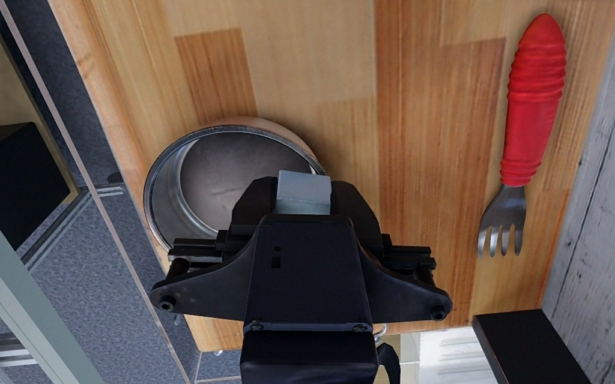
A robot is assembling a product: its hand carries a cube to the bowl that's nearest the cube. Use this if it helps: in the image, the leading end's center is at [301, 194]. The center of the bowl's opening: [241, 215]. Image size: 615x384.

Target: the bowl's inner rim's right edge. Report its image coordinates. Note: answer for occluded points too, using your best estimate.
[328, 224]
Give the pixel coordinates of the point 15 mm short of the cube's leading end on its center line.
[301, 213]
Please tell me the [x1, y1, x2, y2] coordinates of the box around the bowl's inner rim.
[150, 134, 329, 279]
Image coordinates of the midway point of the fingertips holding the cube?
[302, 199]
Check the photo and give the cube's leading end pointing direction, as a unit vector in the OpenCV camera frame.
[0.00, -0.56, 0.83]
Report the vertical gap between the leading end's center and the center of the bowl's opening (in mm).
2 mm
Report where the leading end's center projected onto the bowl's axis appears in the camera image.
[240, 217]
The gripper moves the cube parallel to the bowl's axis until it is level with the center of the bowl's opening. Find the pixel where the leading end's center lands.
[301, 191]
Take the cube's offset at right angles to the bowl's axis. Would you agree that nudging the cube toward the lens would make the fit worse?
Yes
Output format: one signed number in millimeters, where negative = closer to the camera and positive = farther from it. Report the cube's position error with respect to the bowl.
-18
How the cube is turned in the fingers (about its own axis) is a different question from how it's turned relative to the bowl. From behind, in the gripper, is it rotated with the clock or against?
with
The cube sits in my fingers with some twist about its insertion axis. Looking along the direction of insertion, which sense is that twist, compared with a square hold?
Clockwise
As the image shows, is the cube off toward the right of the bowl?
Yes
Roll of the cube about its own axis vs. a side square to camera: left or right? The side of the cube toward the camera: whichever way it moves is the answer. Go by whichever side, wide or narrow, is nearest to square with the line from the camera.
right
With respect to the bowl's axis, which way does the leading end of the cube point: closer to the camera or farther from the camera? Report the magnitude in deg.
closer, 2°
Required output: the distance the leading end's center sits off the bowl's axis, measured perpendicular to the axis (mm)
33 mm
